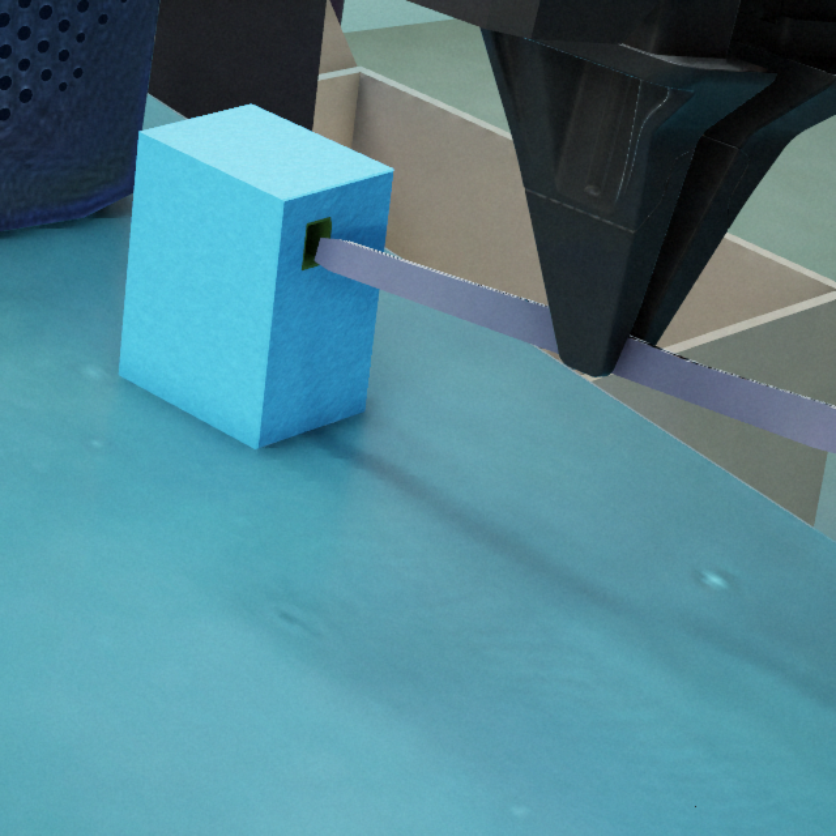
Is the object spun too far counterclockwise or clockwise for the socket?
Clockwise

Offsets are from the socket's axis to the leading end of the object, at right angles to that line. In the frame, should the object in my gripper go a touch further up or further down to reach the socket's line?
up

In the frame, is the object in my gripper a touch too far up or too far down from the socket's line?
down

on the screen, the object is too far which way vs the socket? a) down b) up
a

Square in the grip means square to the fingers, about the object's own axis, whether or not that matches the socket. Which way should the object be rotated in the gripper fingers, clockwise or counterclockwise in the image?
Counterclockwise

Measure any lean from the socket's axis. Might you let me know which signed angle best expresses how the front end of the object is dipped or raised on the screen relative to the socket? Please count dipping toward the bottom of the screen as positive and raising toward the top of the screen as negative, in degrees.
+5°

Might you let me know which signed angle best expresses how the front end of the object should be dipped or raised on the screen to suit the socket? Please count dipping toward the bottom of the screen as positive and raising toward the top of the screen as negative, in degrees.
-5°

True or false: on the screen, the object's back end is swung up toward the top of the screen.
True
